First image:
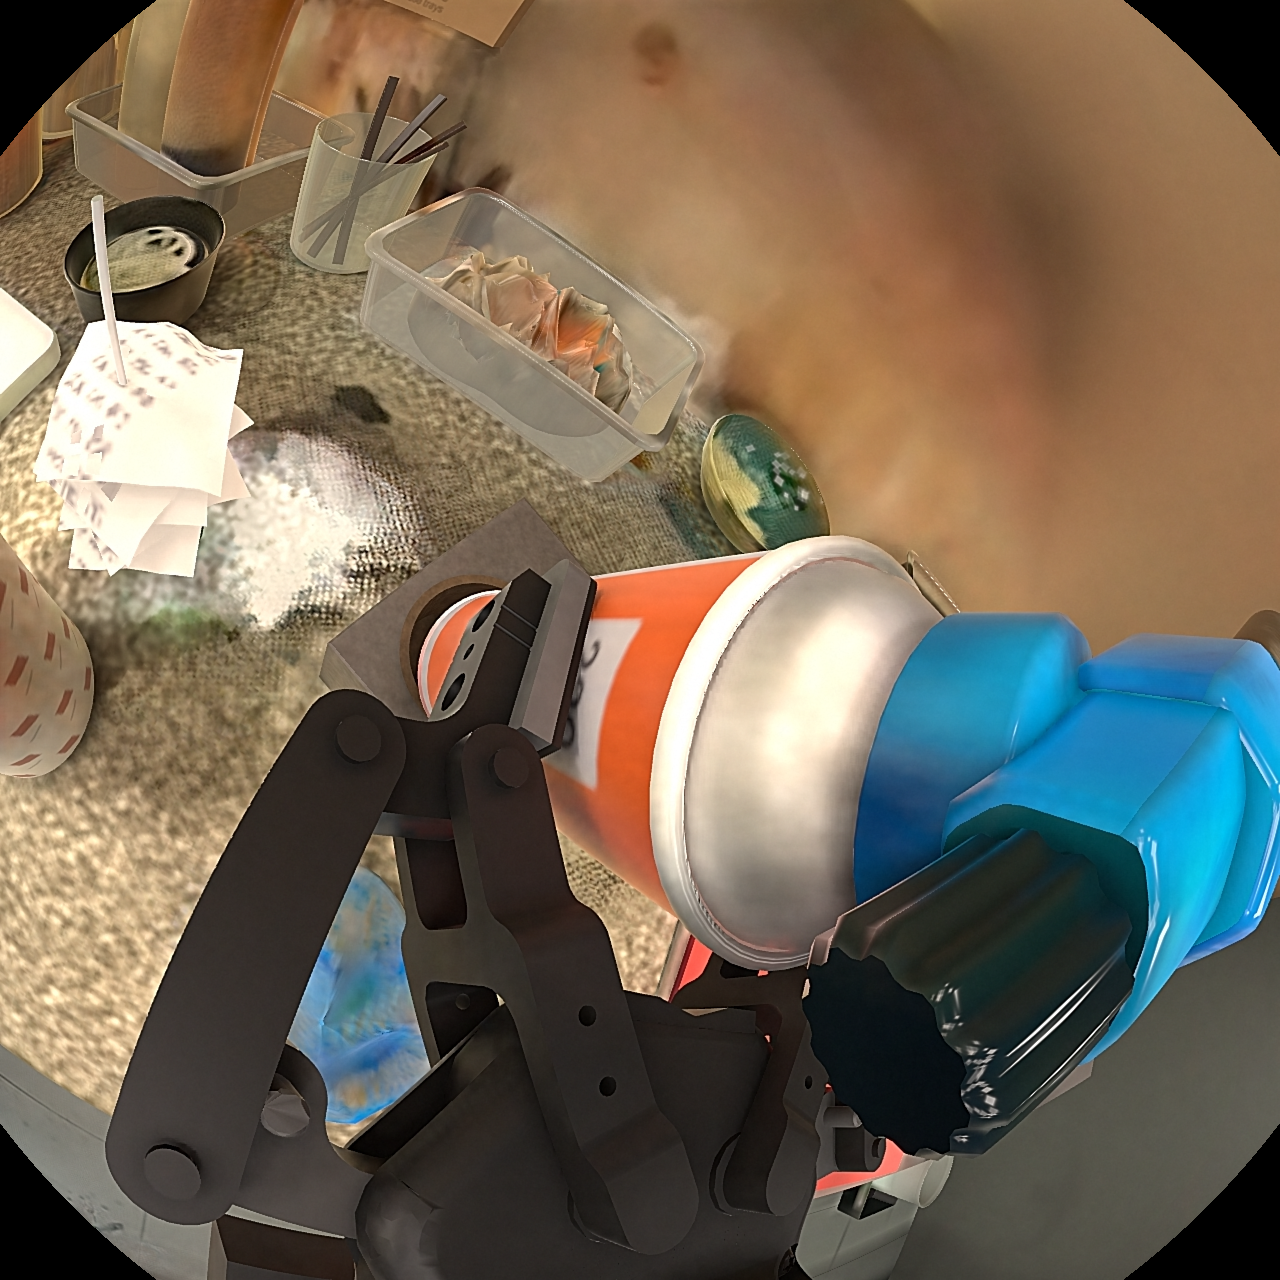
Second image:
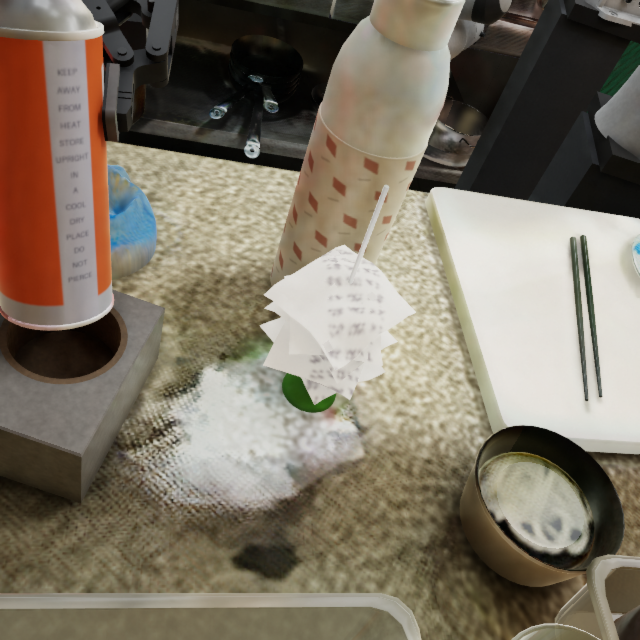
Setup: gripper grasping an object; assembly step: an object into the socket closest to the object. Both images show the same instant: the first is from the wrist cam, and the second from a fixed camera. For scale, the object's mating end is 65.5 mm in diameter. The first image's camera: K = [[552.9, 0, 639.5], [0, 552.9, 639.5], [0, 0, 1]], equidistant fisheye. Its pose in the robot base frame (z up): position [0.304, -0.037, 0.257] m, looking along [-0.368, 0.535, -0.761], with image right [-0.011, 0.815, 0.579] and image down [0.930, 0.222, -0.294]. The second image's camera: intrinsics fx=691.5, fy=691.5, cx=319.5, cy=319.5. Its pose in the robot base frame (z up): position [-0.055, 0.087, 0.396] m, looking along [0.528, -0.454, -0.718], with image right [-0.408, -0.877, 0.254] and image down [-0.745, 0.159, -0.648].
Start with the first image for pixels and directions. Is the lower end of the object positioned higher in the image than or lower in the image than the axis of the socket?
lower

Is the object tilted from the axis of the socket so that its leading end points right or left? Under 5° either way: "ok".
ok

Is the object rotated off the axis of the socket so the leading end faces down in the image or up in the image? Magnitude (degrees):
up, 19°

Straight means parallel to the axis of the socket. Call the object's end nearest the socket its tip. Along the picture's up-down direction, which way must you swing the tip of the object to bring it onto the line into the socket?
Downward
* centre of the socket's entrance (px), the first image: (485, 656)
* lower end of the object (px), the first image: (499, 674)
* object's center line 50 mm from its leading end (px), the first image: (548, 688)
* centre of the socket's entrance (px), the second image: (65, 334)
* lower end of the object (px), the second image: (57, 303)
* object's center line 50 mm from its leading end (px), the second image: (51, 227)
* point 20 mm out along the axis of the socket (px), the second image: (64, 313)
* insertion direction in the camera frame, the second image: [-0.25, 0.65, 0.72]
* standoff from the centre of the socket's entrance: 16.2 mm
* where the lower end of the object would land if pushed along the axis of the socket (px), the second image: (58, 320)
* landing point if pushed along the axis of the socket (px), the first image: (485, 684)

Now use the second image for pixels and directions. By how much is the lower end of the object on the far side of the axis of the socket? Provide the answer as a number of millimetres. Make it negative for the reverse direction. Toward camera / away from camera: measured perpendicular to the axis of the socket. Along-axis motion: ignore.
11.7
